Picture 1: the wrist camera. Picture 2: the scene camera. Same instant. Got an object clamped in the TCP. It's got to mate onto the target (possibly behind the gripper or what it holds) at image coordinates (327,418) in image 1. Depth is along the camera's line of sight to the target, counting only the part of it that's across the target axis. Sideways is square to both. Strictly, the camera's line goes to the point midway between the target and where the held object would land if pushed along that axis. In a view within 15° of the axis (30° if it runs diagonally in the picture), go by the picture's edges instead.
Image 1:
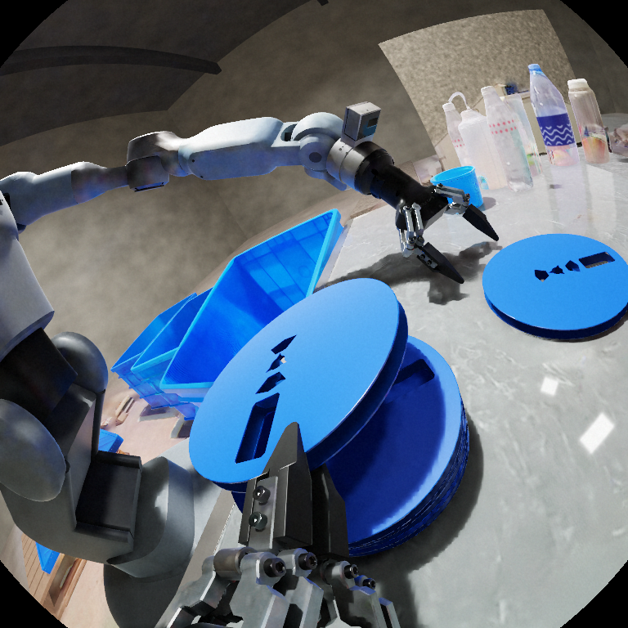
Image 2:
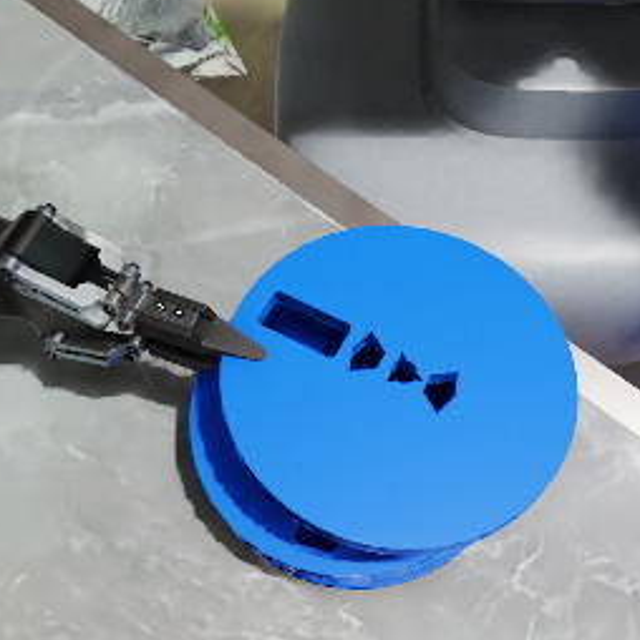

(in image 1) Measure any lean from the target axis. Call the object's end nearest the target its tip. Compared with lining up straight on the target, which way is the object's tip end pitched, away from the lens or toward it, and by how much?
Toward the lens, 7°
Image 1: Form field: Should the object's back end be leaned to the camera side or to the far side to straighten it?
The back end should be leaned 7° to the camera side.
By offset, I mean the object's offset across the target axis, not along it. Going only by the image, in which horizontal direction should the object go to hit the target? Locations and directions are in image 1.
Rightward
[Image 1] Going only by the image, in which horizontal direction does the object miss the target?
Leftward
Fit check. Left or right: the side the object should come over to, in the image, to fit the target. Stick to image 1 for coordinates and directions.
Right
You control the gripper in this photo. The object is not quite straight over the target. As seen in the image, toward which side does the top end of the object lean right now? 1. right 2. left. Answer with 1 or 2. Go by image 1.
2
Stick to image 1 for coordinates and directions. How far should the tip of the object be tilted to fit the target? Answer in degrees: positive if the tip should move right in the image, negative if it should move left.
-5°
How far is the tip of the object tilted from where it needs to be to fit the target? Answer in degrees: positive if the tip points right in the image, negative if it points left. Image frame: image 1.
+5°
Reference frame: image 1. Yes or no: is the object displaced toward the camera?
No
